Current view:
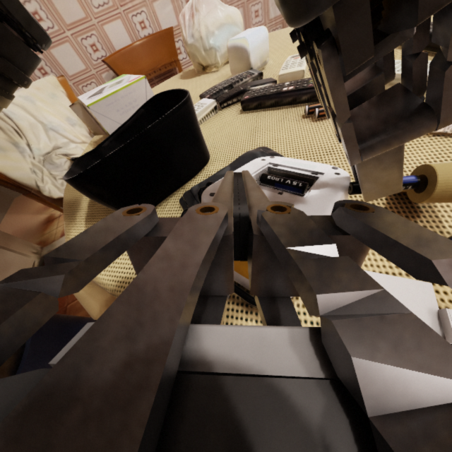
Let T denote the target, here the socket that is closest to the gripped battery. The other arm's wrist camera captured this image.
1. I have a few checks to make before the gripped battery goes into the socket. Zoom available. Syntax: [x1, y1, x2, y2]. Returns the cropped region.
[352, 130, 452, 230]
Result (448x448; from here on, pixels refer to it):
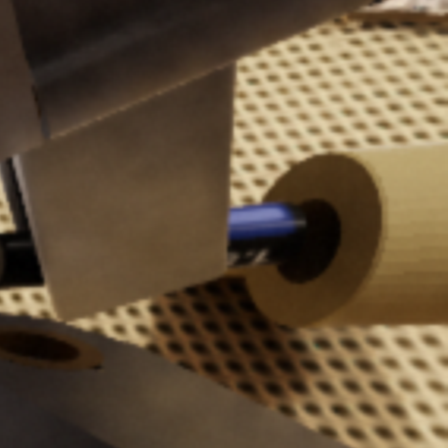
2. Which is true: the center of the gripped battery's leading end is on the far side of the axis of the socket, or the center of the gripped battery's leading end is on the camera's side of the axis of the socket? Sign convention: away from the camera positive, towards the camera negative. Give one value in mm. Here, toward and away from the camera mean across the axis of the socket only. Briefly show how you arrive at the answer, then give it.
Leading end at (283, 232), socket at (305, 241)
Gap along the axis ≈ 4.1 mm
Pushed straight in, it lands at (315, 230)
Its miss has a component of 7.8 px towards the camera
Scale that way ≈ 4.7 px/mm
Offset = 7.8 / 4.7 = 1.7 mm
=> -1.7
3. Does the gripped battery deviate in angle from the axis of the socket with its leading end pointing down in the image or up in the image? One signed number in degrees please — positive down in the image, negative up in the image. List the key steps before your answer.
Leading end at (283, 232)
30 mm back along its center line: (76, 254)
If it were straight, that would be at (69, 244)
The difference has a component of 10.3 px down in the image
At about 5.68 px/mm, that's 10.3 / 5.68 = 1.8 mm
Its rear end leans asin(1.8 / 30) = 3° that way, so its leading end points up in the image
=> -3
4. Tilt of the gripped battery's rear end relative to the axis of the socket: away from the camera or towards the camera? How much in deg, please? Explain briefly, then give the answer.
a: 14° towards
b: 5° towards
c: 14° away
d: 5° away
Leading end at (283, 232)
30 mm back along its center line: (76, 254)
If it were straight, that would be at (69, 244)
The difference has a component of 6.6 px towards the camera
At about 2.75 px/mm, that's 6.6 / 2.75 = 2.4 mm
Its rear end leans asin(2.4 / 30) = 5° that way, so its leading end points away from the camera
=> b
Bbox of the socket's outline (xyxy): [273, 198, 341, 283]
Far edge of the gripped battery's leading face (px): (257, 234)
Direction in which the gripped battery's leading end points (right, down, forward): [0.97, -0.06, -0.24]
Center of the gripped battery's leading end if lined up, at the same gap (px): (274, 243)
